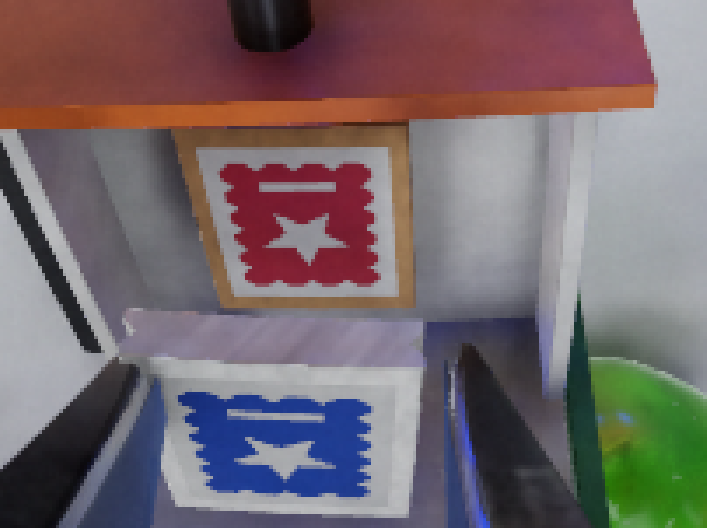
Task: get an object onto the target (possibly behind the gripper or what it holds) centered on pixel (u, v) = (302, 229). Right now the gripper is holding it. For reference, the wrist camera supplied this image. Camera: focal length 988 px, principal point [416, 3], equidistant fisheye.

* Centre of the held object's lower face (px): [284, 407]
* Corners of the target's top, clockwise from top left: [169, 127], [409, 126], [413, 310], [217, 308]
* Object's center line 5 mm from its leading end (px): [281, 443]
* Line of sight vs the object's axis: 62.5°
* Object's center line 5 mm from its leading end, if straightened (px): [281, 443]
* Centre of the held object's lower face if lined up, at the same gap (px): [285, 425]
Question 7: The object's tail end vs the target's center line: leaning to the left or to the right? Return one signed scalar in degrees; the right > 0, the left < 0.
0.5
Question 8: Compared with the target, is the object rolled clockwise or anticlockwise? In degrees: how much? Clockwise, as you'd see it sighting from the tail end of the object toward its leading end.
Clockwise, 3.3°
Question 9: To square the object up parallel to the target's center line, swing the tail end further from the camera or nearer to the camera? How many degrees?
Nearer, 1.2°
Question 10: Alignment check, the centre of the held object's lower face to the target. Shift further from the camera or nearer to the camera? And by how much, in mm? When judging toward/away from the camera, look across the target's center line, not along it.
Further, 4.8 mm
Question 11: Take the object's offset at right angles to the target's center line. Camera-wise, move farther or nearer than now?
Farther
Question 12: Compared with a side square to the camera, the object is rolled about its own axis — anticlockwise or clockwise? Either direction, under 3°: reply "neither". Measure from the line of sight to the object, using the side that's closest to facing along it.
Anticlockwise
